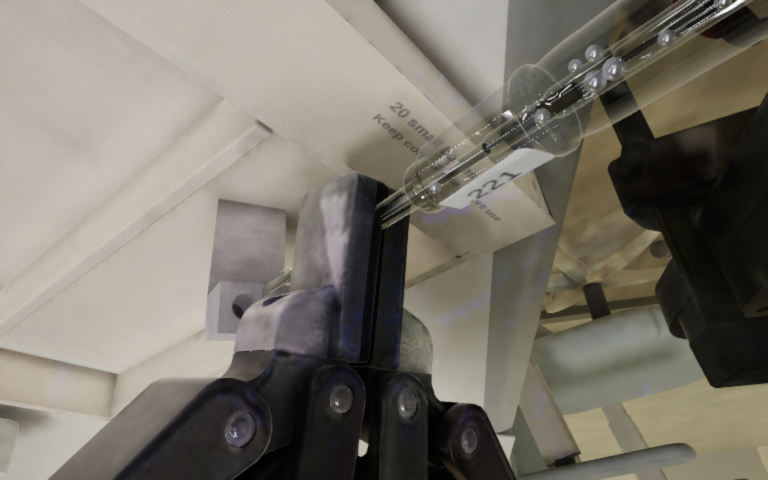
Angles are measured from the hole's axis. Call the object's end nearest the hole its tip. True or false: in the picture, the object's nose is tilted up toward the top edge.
False
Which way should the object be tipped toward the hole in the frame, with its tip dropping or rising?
rising
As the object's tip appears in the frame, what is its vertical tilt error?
Tip tilted down
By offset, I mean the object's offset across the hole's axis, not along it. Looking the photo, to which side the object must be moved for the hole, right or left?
Left
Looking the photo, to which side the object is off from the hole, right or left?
Right
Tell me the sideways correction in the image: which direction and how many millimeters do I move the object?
Left, 3.6 mm
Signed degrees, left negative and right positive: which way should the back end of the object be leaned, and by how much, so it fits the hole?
-16°
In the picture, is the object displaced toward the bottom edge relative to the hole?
No
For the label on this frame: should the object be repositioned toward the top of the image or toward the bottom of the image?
Bottom
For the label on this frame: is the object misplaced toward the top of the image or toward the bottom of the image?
Top
